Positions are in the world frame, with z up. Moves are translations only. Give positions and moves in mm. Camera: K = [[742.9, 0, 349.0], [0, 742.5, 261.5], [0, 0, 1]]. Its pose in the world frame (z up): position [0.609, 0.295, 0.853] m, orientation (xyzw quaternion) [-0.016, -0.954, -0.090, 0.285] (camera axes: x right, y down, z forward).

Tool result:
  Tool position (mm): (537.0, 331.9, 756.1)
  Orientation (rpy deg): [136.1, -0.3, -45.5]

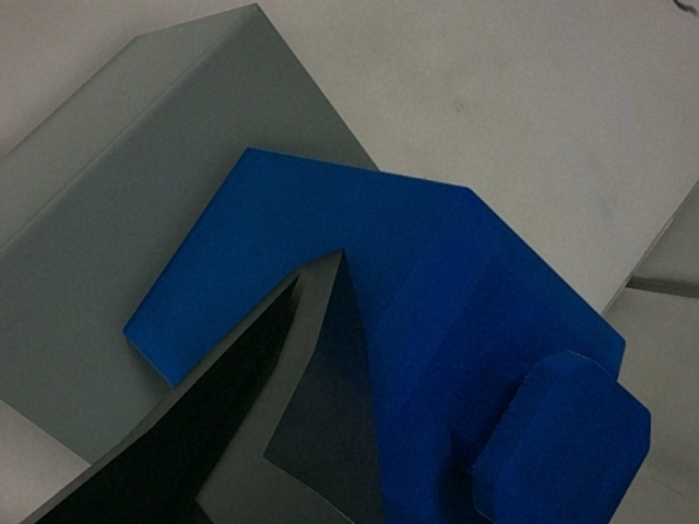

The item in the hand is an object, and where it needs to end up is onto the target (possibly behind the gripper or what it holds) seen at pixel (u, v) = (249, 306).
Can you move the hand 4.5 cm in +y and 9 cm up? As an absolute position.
(537.0, 376.9, 846.1)
